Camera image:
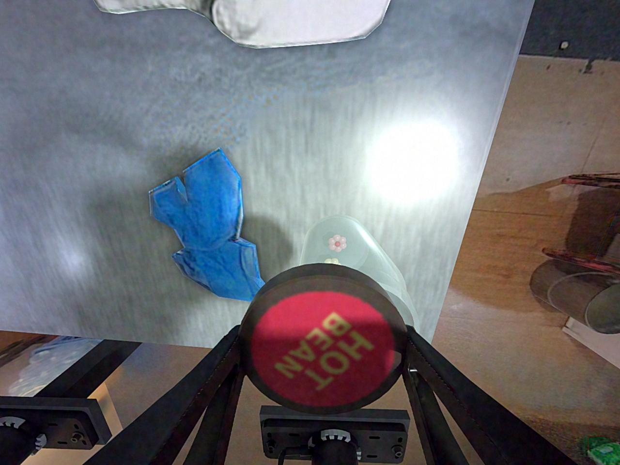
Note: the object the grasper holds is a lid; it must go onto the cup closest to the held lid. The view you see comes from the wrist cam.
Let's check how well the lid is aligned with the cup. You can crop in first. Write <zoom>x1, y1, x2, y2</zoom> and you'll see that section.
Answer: <zoom>140, 95, 510, 465</zoom>
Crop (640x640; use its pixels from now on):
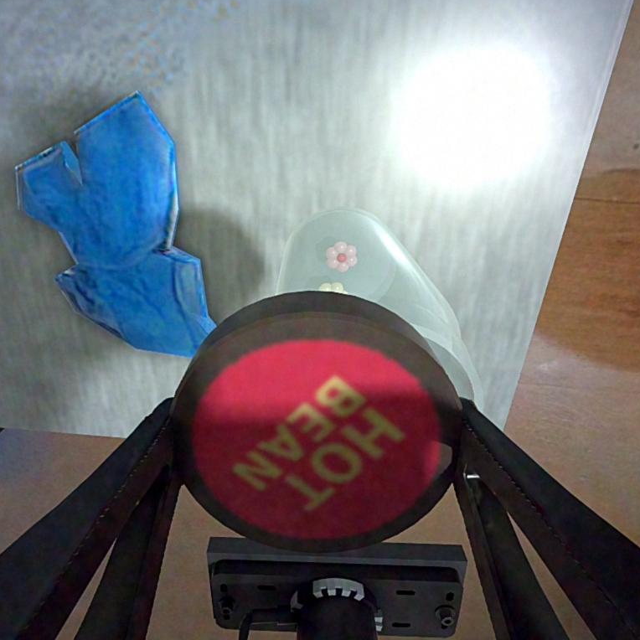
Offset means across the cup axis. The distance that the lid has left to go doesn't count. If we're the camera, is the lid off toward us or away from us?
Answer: toward us
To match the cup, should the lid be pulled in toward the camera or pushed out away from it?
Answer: Pushed out
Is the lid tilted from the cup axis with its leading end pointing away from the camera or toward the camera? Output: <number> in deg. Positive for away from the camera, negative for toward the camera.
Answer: 1
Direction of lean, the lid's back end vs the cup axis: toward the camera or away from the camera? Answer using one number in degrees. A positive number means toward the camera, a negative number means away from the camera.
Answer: 1
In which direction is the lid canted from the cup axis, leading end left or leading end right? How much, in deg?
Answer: Left, 1°
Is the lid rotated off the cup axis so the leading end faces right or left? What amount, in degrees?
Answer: Left, 1°
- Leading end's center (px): [313, 412]
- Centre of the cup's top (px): [376, 412]
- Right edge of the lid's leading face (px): [448, 398]
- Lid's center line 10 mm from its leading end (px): [314, 442]
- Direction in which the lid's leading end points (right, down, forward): [0.03, -0.28, 0.96]
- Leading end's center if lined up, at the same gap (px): [380, 429]
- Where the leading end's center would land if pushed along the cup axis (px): [313, 396]
